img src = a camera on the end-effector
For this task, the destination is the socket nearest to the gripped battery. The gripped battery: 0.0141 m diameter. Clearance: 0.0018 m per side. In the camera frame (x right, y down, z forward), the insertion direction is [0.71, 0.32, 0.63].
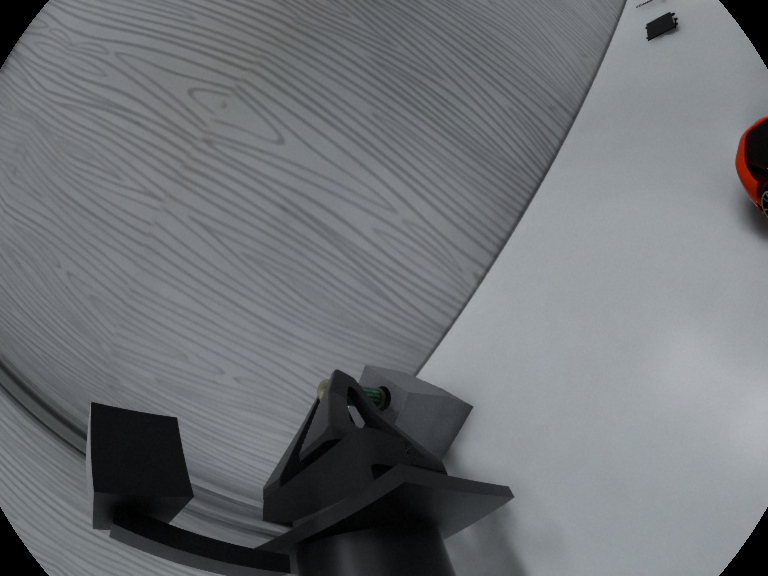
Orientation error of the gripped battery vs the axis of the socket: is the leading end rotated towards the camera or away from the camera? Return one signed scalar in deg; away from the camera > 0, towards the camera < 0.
9.4
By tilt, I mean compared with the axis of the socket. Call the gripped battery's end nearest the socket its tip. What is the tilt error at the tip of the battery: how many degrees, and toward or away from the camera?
9.4° away from the camera
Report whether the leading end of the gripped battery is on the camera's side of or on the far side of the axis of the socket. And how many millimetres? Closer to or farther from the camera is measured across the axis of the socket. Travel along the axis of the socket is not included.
0 mm
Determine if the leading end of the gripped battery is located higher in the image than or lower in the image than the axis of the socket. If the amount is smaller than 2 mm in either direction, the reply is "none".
none
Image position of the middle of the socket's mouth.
(381, 398)
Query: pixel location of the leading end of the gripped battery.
(377, 398)
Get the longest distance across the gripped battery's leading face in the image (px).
20 px
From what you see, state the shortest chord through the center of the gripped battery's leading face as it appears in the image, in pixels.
16 px
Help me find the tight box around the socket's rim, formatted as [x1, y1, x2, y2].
[372, 386, 390, 411]
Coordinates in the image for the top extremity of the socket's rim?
(382, 386)
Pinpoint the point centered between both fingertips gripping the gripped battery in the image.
(337, 383)
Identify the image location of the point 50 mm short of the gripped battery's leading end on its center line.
(323, 390)
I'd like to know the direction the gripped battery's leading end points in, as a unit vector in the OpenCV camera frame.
[0.59, 0.35, 0.73]
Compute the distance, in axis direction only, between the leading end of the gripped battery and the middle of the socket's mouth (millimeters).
4 mm
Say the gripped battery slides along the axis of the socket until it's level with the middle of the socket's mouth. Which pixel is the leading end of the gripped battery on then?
(381, 398)
